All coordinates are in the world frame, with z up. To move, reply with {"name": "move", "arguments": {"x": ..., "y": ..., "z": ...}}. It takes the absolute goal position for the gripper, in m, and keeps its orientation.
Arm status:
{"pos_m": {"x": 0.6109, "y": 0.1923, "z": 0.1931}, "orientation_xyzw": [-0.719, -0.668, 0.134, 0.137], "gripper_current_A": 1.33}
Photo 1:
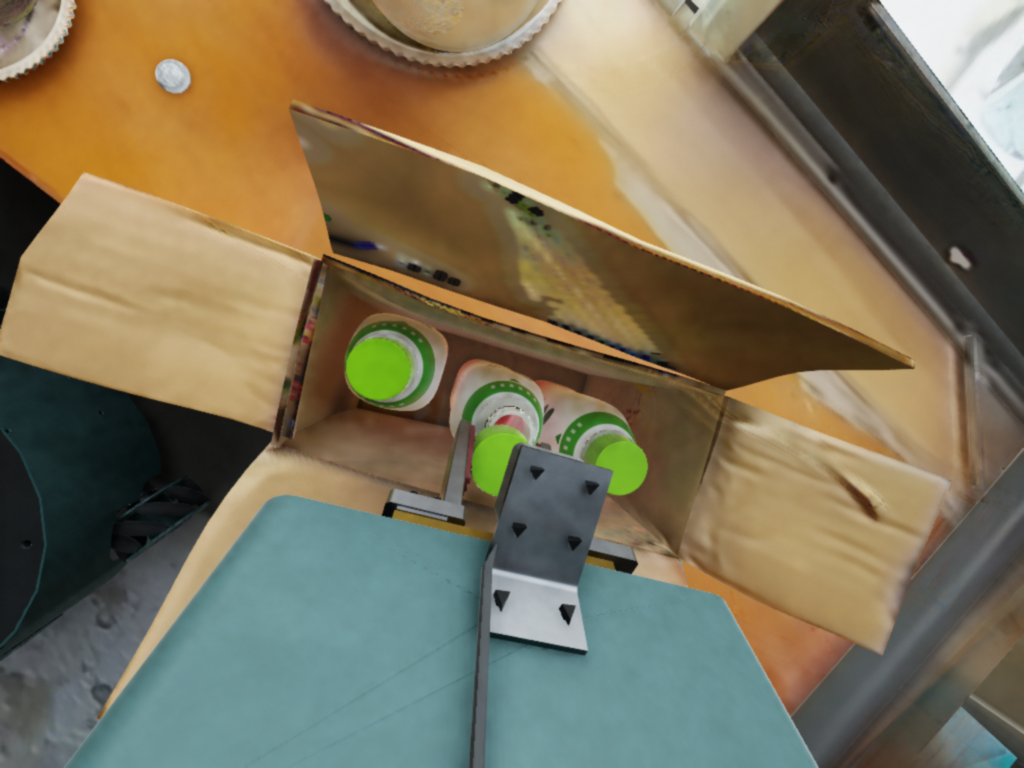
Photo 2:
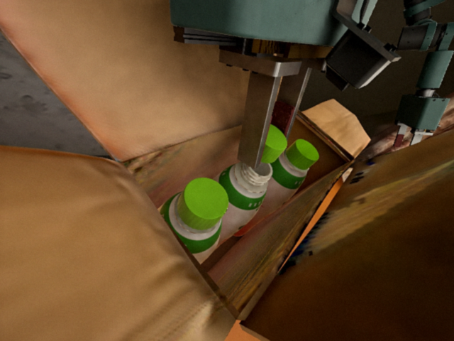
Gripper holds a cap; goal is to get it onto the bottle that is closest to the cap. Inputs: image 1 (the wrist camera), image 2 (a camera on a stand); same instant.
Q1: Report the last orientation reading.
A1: [-0.719, -0.668, 0.134, 0.137]

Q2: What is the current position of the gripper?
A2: {"x": 0.6109, "y": 0.1923, "z": 0.1931}
